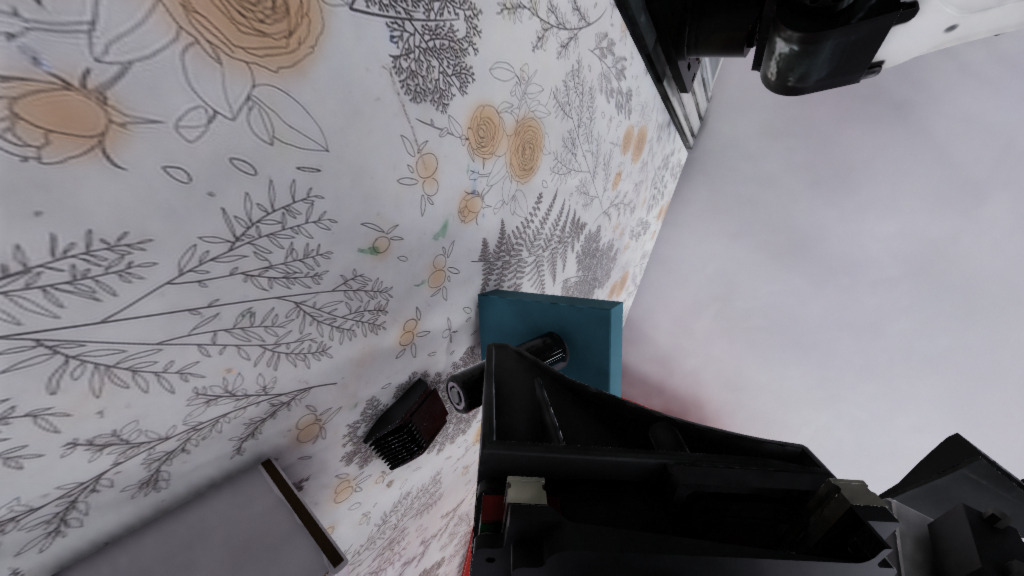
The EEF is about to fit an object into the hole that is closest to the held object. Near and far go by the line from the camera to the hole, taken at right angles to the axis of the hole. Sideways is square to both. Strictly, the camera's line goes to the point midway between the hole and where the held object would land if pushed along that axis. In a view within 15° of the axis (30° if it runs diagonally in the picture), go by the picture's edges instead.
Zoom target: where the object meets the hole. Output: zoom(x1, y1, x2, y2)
zoom(460, 260, 640, 440)
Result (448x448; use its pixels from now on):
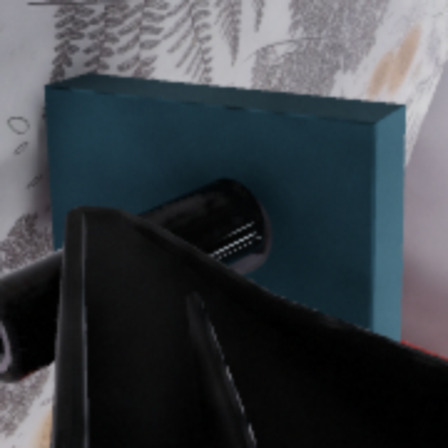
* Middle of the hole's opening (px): (228, 227)
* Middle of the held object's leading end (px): (236, 214)
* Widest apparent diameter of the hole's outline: 89 px
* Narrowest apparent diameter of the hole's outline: 70 px
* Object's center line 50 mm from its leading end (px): (62, 301)
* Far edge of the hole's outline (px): (199, 246)
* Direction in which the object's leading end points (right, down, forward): [0.75, -0.22, 0.63]
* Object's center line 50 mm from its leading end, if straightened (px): (105, 299)

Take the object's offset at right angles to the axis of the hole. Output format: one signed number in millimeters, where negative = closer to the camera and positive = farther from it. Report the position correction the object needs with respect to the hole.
6.7

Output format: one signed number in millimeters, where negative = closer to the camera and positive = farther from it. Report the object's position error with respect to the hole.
-6.7

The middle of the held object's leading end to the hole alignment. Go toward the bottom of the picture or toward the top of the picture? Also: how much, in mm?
Down, 1.4 mm

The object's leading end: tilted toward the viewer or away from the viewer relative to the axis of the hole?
Toward

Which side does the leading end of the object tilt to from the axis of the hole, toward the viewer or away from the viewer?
Toward
